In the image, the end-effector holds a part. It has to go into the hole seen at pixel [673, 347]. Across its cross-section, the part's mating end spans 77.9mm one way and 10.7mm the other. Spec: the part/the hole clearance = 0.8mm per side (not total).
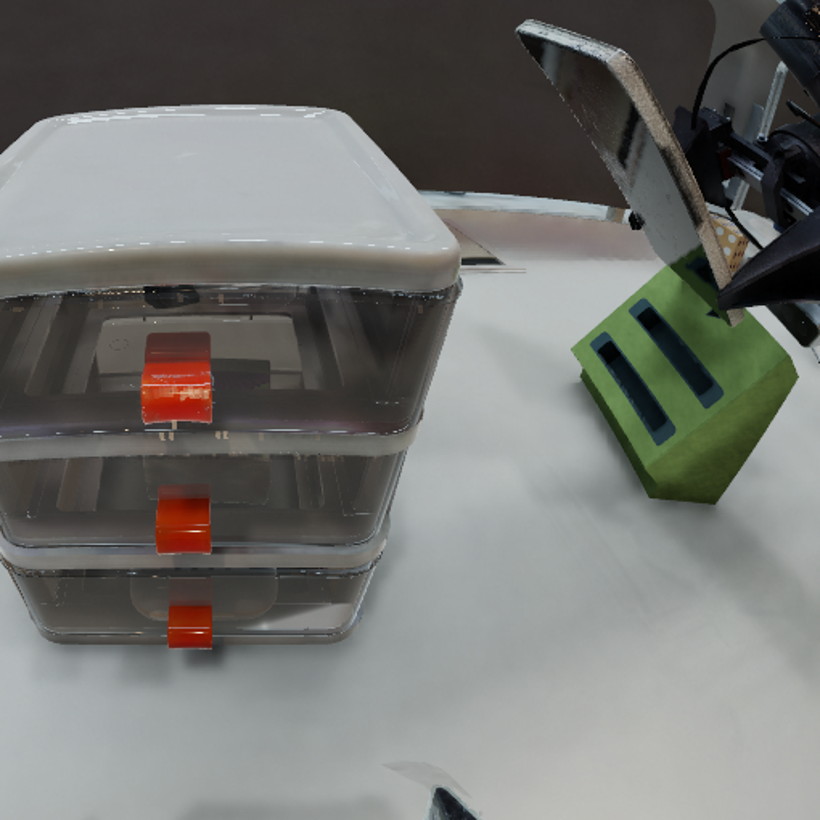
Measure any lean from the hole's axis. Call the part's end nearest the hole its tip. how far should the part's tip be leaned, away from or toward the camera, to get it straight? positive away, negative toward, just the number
-6°
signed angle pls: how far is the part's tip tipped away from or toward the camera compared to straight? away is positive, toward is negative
+6°
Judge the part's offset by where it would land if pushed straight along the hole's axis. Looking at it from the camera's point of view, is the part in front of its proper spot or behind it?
behind
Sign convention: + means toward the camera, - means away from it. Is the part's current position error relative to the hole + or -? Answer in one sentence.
The error is -.
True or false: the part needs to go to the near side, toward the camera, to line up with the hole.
True
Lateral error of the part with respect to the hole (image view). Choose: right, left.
Right
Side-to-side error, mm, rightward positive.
35.0 mm
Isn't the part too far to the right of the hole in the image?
Yes
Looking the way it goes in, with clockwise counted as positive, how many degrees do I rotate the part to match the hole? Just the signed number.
+2
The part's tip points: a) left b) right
a
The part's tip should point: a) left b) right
b
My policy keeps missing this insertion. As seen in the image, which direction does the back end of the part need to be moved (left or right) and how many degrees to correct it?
Left, 8 degrees
